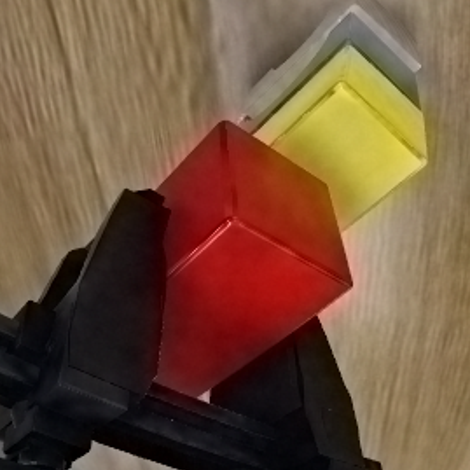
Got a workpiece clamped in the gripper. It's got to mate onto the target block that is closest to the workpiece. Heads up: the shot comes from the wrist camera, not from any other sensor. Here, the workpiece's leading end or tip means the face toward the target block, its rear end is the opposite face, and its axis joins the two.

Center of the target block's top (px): (297, 200)
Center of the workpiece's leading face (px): (192, 234)
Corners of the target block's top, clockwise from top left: (177, 229), (341, 76), (432, 165), (259, 297)
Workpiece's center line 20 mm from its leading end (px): (192, 299)
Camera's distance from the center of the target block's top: 15.3 cm
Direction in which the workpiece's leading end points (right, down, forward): [0.02, -0.59, 0.81]
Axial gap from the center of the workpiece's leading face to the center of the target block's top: 14.3 mm
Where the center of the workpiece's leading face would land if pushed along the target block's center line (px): (208, 203)
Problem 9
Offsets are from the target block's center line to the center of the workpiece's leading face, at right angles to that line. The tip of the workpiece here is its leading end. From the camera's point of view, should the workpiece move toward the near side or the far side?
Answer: Toward the near side.
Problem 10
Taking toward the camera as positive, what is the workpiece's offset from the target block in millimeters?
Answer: -10.1 mm
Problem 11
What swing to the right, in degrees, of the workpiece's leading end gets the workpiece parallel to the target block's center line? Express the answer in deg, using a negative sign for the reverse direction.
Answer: 17
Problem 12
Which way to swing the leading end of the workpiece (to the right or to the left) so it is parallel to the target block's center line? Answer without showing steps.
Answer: Right
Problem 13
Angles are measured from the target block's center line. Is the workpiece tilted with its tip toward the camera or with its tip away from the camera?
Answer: It's tilted 4° with its tip toward the camera.
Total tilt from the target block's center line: 18°
